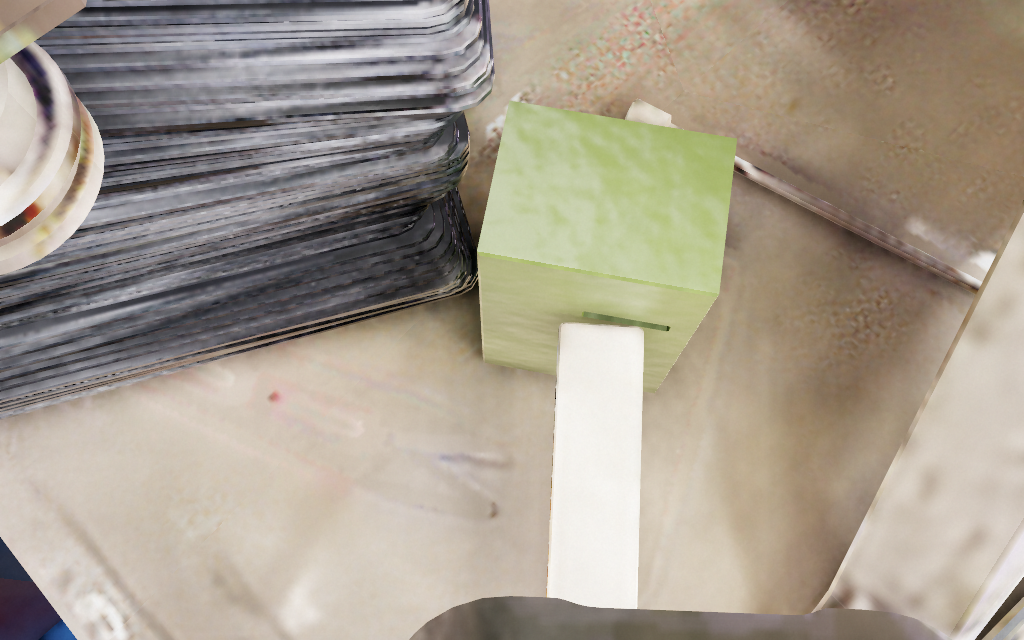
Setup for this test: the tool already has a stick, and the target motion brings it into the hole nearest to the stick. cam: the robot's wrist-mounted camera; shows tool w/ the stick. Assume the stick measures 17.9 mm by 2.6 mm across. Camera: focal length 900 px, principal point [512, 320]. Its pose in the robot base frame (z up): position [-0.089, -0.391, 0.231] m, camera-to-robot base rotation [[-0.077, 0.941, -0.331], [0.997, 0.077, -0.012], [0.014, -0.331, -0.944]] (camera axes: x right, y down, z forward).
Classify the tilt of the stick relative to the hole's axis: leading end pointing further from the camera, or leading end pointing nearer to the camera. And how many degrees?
Nearer, 8°
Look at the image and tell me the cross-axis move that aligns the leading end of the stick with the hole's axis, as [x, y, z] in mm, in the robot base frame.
[0.5, 4.9, 0.2]
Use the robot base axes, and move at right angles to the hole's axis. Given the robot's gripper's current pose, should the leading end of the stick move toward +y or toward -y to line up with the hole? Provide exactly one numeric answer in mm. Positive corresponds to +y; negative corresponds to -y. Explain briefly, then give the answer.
Move to the right ≈ 4.9 mm, along [0.11, 0.99, 0.07]
Move further from the camera ≈ 0.1 mm, along [0.01, 0.07, -1.00]
y: 4.9 × 0.99 + 0.1 × 0.07 = 4.9 mm
=> 4.9
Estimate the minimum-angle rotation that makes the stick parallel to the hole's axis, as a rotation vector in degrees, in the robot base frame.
[-1, -8, -7]
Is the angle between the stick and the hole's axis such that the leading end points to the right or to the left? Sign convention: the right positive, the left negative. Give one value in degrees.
-7
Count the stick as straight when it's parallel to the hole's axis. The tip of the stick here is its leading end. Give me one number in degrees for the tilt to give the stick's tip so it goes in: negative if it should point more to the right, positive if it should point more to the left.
-7°
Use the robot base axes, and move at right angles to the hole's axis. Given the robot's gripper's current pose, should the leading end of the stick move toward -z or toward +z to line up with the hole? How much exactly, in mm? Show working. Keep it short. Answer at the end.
Move to the right ≈ 4.9 mm, along [0.11, 0.99, 0.07]
Move further from the camera ≈ 0.1 mm, along [0.01, 0.07, -1.00]
z: 4.9 × 0.07 + 0.1 × -1.0 = 0.2 mm
=> +z, 0.2 mm
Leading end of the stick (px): [601, 325]
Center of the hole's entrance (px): [625, 321]
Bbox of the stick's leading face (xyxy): [558, 321, 644, 328]
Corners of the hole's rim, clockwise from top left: [582, 310], [671, 326], [668, 331], [581, 316]
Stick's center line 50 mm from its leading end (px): [592, 570]
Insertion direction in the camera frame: [0.18, -0.93, 0.33]
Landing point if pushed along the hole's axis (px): [602, 317]
